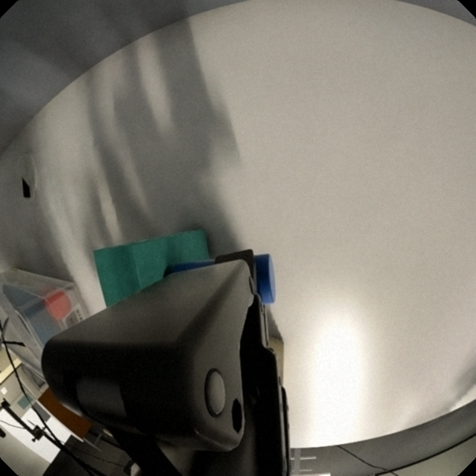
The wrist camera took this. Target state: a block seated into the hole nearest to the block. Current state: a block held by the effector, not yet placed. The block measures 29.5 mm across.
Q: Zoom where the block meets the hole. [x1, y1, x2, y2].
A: [150, 200, 310, 360]
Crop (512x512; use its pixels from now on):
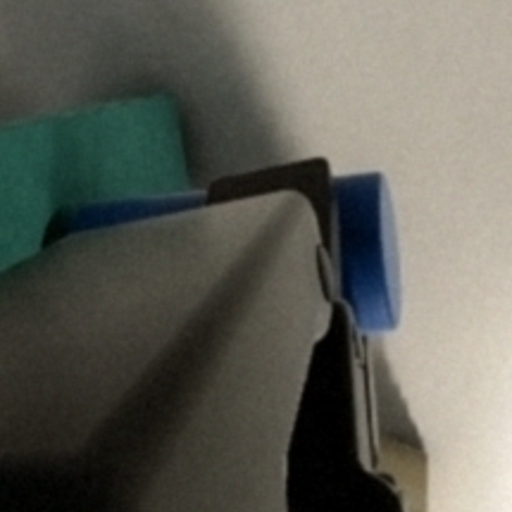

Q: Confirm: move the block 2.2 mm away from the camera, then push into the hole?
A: No. That move goes the wrong way. Move the block 2.2 mm towards the camera. Then slide it straight in.

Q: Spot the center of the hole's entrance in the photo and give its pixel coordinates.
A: (81, 274)

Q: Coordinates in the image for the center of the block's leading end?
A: (97, 273)

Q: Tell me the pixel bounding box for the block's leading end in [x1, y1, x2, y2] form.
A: [58, 202, 129, 344]

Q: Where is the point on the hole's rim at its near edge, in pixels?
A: (39, 276)

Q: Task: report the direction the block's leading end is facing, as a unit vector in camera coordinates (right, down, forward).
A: [-0.96, 0.13, 0.24]

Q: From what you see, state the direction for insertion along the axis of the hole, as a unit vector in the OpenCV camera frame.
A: [-0.96, 0.13, 0.24]

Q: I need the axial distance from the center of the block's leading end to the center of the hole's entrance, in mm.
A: 2.6 mm

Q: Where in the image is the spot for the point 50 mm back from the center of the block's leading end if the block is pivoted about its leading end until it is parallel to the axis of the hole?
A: (337, 255)

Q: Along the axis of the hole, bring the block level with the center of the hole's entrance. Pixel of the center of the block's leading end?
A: (86, 273)
